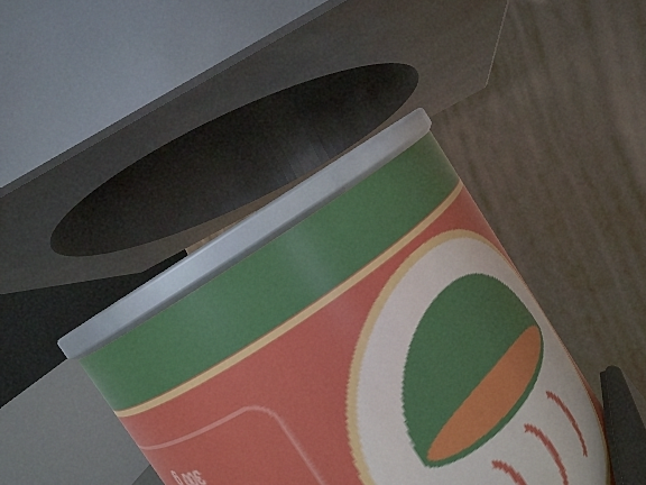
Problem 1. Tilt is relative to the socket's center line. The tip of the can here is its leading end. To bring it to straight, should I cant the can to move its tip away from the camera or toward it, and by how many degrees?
Tip away from the camera, 8°

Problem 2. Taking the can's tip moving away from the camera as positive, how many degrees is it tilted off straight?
-8°

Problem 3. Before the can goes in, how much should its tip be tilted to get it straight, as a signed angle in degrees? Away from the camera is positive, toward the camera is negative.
+8°

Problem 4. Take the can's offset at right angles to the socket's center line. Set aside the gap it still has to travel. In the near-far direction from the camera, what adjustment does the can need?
Move it farther from the camera.

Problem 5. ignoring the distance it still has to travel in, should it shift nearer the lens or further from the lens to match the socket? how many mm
further from the lens, 7 mm

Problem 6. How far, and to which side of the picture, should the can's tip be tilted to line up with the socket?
7° to the right

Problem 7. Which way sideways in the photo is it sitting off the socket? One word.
left
